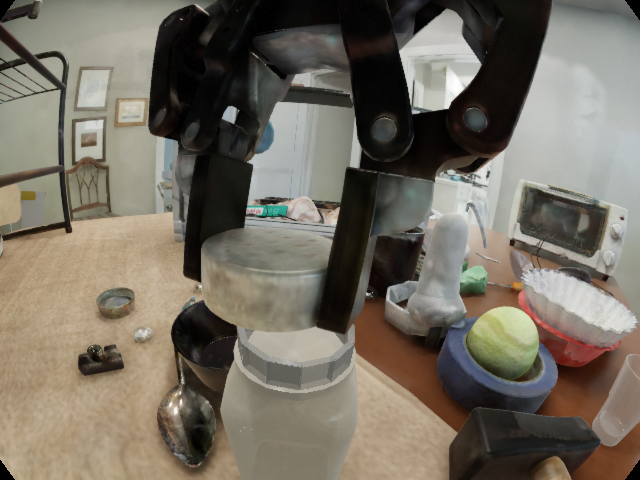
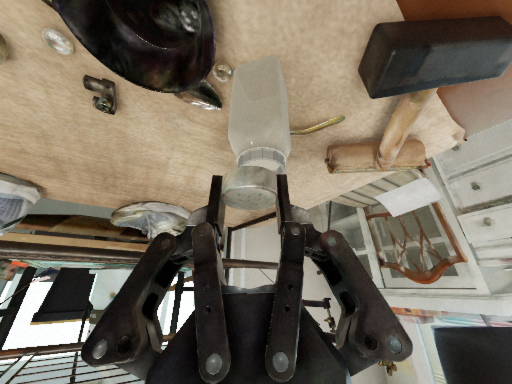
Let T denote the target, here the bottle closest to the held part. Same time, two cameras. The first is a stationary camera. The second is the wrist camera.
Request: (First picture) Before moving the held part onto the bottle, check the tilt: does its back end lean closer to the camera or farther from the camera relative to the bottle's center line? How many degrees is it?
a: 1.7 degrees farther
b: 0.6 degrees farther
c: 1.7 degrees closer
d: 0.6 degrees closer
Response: a

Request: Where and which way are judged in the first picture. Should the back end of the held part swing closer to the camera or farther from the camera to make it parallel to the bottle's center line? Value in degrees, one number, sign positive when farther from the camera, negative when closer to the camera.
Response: -1.7

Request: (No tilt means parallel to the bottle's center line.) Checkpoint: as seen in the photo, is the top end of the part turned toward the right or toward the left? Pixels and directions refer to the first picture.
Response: right

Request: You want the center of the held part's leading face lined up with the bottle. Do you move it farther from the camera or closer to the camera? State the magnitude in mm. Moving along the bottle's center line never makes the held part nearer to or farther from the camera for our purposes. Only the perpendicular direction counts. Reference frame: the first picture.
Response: Closer, 4.0 mm

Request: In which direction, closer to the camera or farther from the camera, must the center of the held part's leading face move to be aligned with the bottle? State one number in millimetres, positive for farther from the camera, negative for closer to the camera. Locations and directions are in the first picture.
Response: -4.0

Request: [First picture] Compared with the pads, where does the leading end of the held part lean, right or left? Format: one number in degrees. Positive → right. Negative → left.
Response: -0.4

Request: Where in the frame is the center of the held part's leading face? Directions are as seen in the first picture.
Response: (272, 294)

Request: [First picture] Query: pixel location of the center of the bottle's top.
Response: (296, 325)

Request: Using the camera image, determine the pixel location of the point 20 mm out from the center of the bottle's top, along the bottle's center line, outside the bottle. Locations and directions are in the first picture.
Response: (301, 263)

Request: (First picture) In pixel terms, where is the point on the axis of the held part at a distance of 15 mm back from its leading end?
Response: (275, 246)

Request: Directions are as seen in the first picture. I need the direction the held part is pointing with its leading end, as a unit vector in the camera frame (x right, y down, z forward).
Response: [-0.12, 0.96, 0.25]

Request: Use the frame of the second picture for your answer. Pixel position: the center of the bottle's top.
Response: (261, 171)

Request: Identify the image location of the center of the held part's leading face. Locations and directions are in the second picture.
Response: (249, 180)

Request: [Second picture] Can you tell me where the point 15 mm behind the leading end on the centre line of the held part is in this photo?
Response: (249, 199)

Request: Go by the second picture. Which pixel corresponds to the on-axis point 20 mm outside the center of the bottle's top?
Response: (261, 196)

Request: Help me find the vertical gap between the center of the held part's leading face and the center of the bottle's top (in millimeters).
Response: 7.9 mm

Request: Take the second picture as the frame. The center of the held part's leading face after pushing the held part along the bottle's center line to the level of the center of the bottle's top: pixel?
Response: (250, 171)

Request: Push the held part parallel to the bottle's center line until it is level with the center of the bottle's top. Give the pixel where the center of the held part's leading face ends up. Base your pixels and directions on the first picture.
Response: (271, 317)

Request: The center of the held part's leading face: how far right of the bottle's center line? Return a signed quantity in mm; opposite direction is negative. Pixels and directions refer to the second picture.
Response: -8.6

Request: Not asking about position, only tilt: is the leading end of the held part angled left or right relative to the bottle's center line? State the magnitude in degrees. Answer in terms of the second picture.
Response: Left, 0.8 degrees

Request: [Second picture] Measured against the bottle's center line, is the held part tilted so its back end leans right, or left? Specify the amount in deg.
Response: Right, 0.8 degrees
